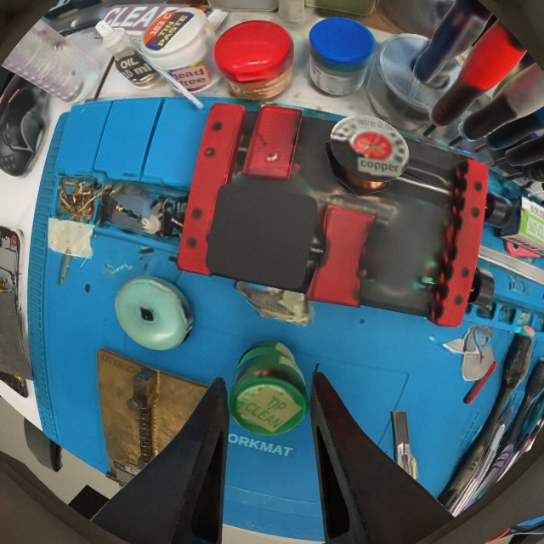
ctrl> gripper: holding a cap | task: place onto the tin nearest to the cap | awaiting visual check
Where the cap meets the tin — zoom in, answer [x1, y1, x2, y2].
[200, 310, 330, 440]
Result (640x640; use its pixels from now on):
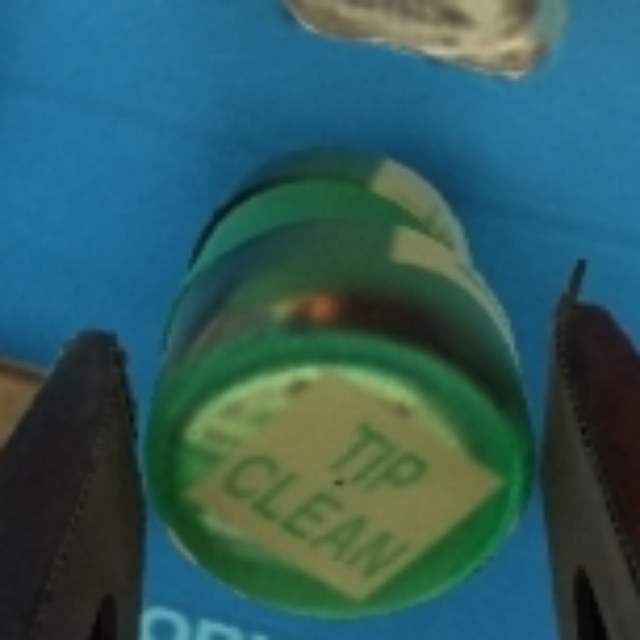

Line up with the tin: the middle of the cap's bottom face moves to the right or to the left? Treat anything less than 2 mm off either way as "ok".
left

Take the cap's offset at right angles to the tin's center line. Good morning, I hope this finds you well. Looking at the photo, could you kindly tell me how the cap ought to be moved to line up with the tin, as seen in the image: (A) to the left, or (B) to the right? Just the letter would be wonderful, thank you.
A

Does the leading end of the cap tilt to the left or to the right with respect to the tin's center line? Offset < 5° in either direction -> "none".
left

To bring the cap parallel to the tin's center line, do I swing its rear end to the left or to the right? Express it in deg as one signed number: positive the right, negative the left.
-7

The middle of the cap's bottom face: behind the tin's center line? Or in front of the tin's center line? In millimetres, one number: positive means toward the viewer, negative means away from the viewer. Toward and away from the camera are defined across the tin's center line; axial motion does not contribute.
+3.1

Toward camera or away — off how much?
3.1 mm toward the camera.
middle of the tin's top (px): x=305, y=368
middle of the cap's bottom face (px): x=340, y=374
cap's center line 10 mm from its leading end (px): x=339, y=434
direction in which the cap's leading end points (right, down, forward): [0.00, -0.10, 1.00]
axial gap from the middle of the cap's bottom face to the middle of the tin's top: 4.9 mm
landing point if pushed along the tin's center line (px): x=347, y=349
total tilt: 7°
